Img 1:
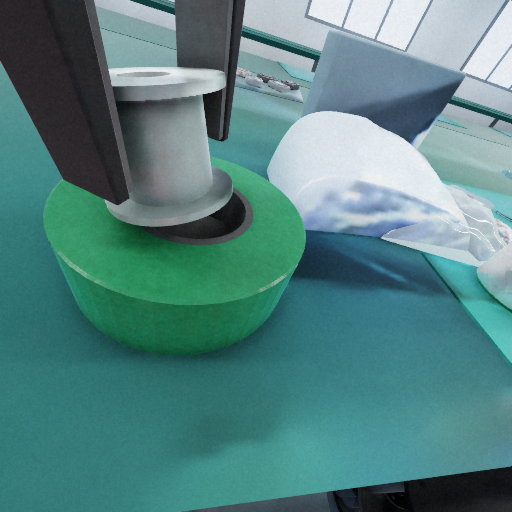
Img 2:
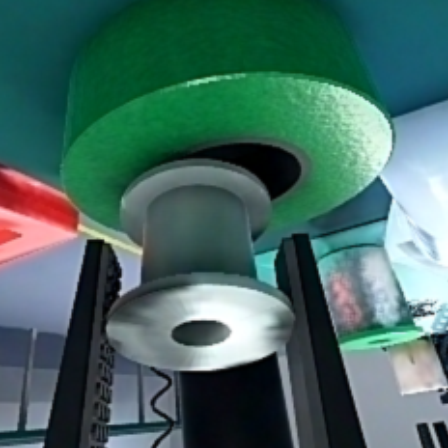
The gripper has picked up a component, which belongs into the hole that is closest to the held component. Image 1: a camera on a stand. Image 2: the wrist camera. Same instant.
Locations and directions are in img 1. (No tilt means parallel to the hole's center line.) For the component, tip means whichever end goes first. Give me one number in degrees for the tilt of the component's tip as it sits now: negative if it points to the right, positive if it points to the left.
-13°

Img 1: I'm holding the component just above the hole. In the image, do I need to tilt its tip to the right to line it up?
No

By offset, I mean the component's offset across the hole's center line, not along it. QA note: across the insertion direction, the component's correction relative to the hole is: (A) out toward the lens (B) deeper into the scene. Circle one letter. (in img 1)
B

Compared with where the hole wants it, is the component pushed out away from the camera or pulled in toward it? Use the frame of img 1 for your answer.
Pulled in

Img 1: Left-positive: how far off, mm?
9.3 mm

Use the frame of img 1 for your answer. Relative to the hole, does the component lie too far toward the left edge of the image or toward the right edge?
It lies too far toward the left edge.

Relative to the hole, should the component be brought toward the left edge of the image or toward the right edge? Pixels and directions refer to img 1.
It should be brought toward the right edge.

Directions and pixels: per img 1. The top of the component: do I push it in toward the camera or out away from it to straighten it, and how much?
In toward the camera, 5 degrees

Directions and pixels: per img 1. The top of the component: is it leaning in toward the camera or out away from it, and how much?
Out away from the camera, 5 degrees

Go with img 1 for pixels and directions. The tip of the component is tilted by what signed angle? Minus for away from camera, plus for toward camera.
+5°
